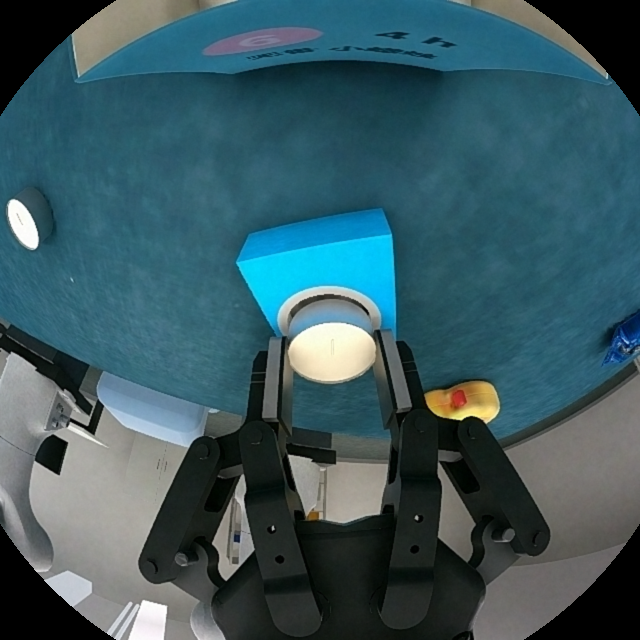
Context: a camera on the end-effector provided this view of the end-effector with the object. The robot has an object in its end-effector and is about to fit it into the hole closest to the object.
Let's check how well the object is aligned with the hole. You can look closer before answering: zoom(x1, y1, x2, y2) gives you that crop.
zoom(270, 260, 420, 410)
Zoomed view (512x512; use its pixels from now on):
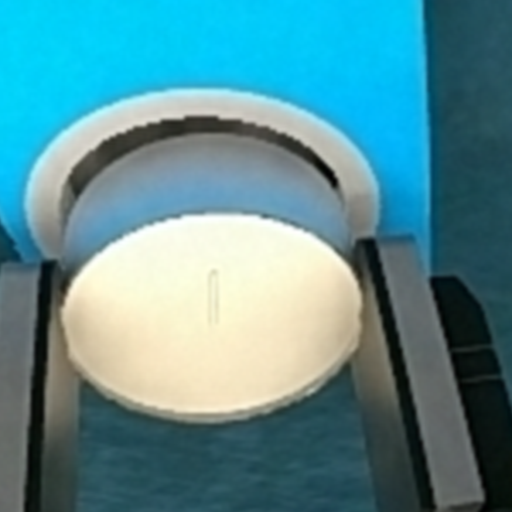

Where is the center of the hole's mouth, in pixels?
(202, 222)

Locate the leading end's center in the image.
(206, 247)

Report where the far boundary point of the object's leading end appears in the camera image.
(206, 341)

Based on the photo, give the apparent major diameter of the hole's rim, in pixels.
289 px

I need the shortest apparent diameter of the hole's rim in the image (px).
186 px

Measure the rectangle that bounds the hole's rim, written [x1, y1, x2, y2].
[58, 118, 347, 303]

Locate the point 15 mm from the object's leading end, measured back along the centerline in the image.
(213, 329)

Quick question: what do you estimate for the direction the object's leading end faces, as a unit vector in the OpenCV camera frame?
[-0.02, -0.63, 0.77]

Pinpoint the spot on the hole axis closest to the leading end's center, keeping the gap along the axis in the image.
(202, 246)

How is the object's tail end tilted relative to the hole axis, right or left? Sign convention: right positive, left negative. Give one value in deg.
3.4

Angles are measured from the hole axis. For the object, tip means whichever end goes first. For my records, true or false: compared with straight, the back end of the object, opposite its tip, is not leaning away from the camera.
True

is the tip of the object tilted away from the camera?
yes

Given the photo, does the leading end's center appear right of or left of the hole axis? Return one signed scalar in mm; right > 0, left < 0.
0.6

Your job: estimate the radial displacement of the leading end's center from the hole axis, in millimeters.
0.6 mm
